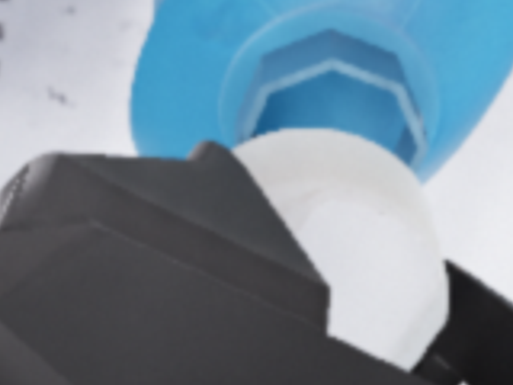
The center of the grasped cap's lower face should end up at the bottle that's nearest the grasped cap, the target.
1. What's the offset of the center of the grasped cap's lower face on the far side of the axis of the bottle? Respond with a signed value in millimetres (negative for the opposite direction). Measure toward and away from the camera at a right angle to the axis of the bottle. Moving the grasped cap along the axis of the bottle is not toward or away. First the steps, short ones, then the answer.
Leading end at x=309, y=241, bottle at x=332, y=149
Gap along the axis ≈ 19.9 mm
Pushed straight on, it lands at x=305, y=166
Its miss has a component of 15.9 px to the far side
Scale that way ≈ 6.46 px/mm
Offset = 15.9 / 6.46 = 2.5 mm
Final answer: 2.5
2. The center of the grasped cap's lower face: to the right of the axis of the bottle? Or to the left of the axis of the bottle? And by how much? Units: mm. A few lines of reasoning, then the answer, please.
Leading end at x=309, y=241, bottle at x=332, y=149
Gap along the axis ≈ 19.9 mm
Pushed straight on, it lands at x=305, y=166
Its miss has a component of 28.1 px left
Scale that way ≈ 7.28 px/mm
Offset = 28.1 / 7.28 = 3.9 mm
Final answer: 3.9 mm left
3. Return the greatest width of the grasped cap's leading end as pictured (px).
254
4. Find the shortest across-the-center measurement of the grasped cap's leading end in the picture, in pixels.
217
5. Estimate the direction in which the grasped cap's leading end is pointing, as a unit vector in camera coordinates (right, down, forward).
[-0.09, -0.50, 0.86]
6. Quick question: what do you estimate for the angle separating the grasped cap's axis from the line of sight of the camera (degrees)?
31
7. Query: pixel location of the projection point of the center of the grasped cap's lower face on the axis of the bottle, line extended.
x=338, y=222
